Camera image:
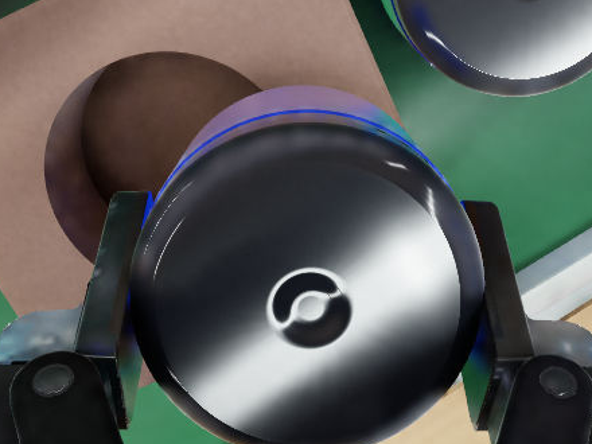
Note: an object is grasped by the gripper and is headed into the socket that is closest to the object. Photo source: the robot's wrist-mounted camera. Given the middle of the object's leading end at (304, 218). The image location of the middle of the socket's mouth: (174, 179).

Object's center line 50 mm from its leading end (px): (310, 301)
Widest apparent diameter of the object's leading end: 267 px
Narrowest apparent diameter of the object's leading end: 255 px
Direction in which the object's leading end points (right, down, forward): [-0.08, -0.26, 0.96]
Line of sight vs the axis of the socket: 19°
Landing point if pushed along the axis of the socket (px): (304, 196)
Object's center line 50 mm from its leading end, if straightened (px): (302, 321)
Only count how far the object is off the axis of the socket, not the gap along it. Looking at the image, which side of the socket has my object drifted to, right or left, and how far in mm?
Right, 30.7 mm
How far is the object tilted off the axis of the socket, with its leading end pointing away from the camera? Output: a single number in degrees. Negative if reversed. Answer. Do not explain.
+4
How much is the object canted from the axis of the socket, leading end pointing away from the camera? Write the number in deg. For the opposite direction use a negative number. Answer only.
+4
